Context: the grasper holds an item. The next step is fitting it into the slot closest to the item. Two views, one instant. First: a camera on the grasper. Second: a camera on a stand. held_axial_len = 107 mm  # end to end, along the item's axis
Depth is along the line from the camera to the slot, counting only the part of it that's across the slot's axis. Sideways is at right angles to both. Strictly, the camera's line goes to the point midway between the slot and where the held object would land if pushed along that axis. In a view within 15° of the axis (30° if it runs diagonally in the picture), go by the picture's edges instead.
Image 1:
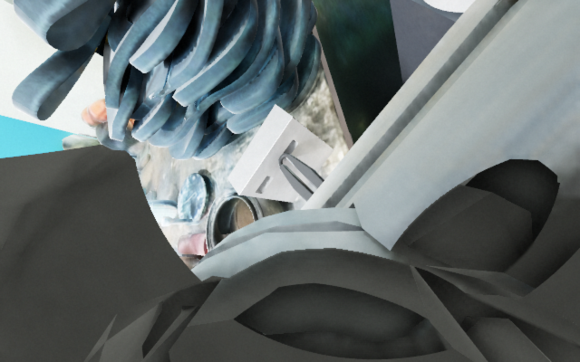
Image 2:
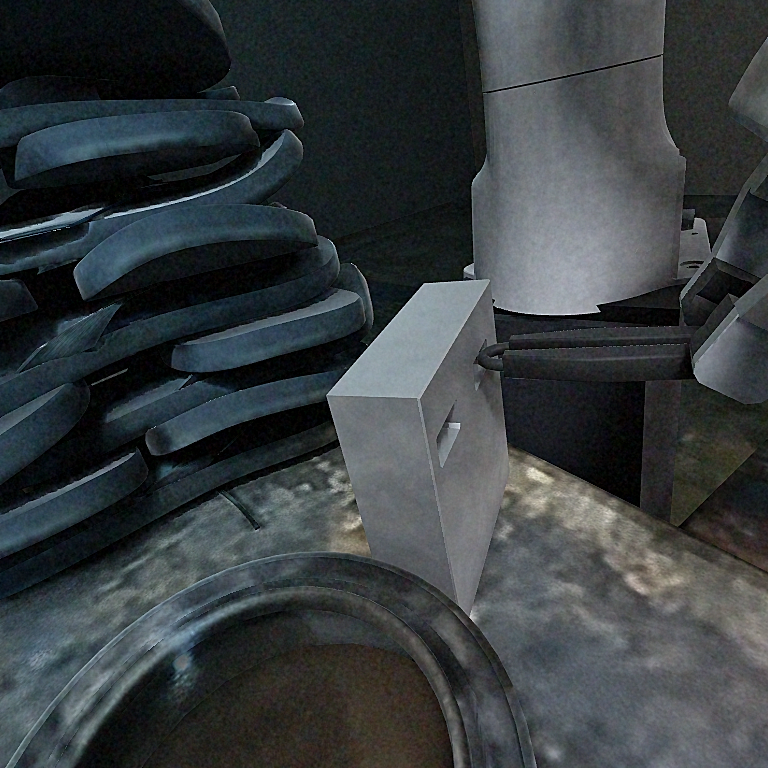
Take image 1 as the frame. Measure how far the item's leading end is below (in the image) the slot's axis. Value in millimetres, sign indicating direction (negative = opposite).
8.8

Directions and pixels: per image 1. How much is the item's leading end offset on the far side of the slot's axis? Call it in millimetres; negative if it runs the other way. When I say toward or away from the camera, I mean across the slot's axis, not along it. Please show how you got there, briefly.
Image 1: leading end at (280,156), slot at (289,150)
Image 2: leading end at (477,356), slot at (481,363)
Let g be the gap along the axis, d the offset away from image 1's camera, and s the offset downward in image 1
s ≈ 8.8 mm
In image 1 it looks -2.5 mm out along the axis: 0.78 g + 0.63 d - 0.02 s = -2.5
In image 2 it looks -2.3 mm across the axis (down is positive): 0.96 d + 0.29 s = -2.3
Solving: g = 1.1 mm, d = -5.1 mm
Answer: -5.1

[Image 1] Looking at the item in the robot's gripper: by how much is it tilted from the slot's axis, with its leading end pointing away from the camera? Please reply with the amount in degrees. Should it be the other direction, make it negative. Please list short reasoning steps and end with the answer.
If it were straight, the item would be seen about 50° from end-on
It's seen about 49° from end-on
Its rear end leans 50 - 49 = 1° toward the camera, so its leading end points away from the camera
Answer: 1
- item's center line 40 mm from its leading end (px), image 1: (308,183)
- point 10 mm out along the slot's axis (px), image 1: (295,156)
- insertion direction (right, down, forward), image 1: [-0.58, -0.61, 0.54]
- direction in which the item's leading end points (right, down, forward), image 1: [-0.57, -0.61, 0.56]
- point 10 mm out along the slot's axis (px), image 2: (510,364)
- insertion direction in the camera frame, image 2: [-0.91, -0.02, 0.41]
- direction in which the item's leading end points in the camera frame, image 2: [-0.91, 0.00, 0.42]
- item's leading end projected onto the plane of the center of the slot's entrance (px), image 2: (473,356)
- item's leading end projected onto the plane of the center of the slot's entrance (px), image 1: (279,155)

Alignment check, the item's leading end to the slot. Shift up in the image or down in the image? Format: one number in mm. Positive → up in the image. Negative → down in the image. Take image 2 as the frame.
-2.4

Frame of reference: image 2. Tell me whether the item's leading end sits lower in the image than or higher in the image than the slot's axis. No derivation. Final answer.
higher
